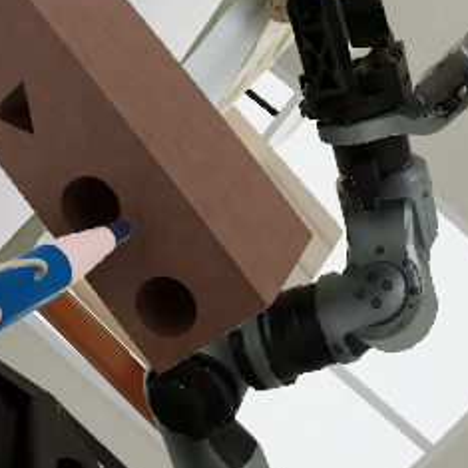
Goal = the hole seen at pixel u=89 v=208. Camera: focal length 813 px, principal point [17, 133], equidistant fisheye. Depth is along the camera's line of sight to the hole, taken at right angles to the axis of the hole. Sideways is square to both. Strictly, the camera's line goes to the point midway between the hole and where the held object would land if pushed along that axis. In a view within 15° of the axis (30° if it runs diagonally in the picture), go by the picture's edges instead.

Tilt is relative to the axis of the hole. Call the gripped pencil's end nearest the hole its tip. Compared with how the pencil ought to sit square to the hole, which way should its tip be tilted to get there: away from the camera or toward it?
Away from the camera

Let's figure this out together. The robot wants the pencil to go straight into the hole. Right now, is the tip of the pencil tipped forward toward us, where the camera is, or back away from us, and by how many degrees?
Forward toward us, 4 degrees.

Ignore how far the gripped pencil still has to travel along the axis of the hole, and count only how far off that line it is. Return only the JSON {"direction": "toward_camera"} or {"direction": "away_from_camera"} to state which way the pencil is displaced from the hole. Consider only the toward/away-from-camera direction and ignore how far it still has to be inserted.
{"direction": "toward_camera"}

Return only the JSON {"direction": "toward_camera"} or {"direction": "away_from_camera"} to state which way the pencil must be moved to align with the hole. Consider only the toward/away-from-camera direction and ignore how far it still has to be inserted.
{"direction": "away_from_camera"}
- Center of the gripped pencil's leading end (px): [129, 225]
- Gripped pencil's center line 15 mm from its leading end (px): [77, 254]
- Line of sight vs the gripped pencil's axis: 34°
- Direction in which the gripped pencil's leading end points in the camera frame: [0.60, -0.18, 0.78]
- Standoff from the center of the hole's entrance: 1.1 mm
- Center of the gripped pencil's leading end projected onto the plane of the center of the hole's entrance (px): [132, 223]
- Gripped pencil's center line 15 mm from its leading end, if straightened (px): [87, 257]
